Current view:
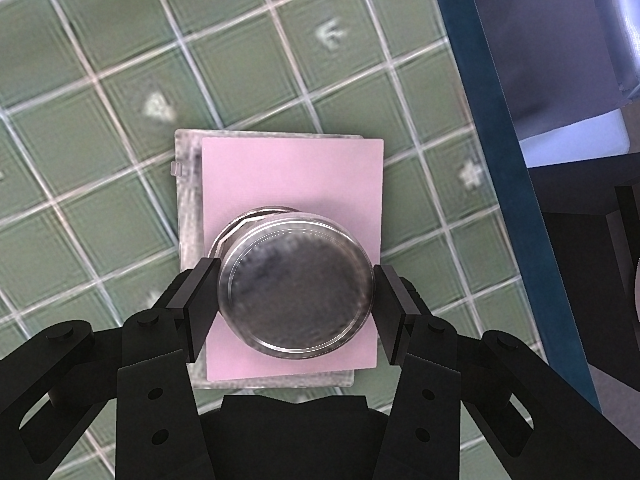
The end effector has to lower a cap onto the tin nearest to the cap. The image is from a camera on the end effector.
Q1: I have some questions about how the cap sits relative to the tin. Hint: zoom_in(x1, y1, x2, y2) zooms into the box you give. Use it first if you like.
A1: zoom_in(160, 120, 430, 390)
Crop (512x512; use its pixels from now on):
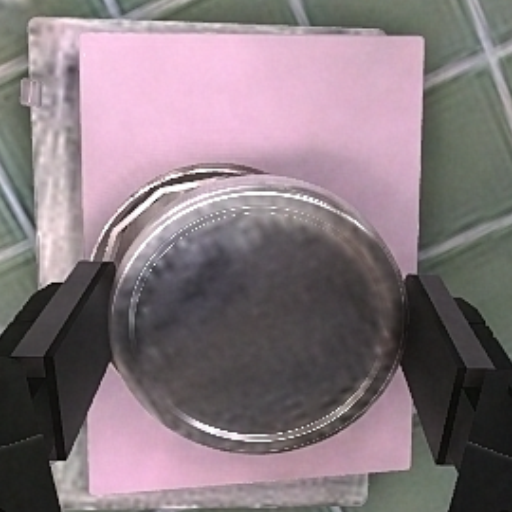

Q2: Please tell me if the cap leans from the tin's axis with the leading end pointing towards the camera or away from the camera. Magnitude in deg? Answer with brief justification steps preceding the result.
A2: If it were straight, the cap would be seen about 17° from end-on
It's seen about 26° from end-on
Its back end leans 26 - 17 = 9° away from the camera, so its leading end points towards the camera
So: 9 degrees towards
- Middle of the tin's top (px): [216, 297]
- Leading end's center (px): [261, 313]
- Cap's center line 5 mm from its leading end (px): [261, 323]
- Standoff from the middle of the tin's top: 8.5 mm
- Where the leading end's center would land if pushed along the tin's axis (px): [261, 303]
